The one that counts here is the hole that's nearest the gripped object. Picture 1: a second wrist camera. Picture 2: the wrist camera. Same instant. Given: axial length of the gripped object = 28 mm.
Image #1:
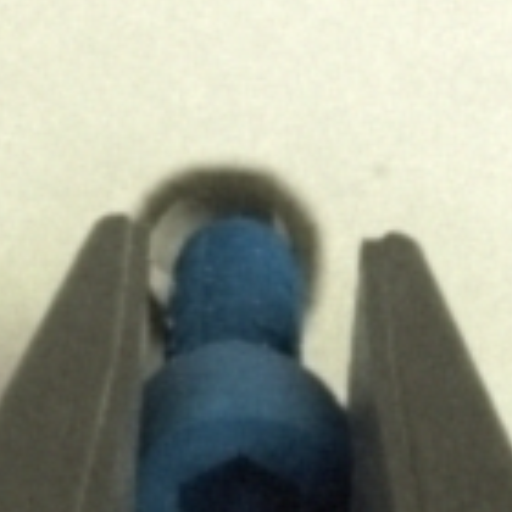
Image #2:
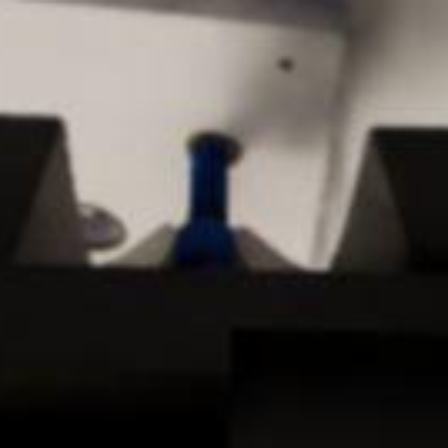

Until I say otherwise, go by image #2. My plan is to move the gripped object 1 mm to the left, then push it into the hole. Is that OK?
Not yet. That move goes the wrong way. Swing the gripped object's back end 5° to the left and 9° further from the camera, pivoting on its leading end. Shift the gripped object 1 mm to the right. Then push it straight in.
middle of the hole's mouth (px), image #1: [222, 265]
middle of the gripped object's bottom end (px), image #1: [237, 278]
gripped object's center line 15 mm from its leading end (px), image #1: [237, 401]
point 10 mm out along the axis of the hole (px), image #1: [241, 318]
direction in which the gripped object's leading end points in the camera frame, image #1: [-0.02, -0.46, 0.89]
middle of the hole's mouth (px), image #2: [214, 150]
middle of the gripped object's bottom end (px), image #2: [209, 155]
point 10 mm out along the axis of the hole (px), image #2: [207, 193]
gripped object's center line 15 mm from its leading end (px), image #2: [207, 215]
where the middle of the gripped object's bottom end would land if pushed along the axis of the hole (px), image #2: [210, 149]
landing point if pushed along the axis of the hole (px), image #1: [234, 270]
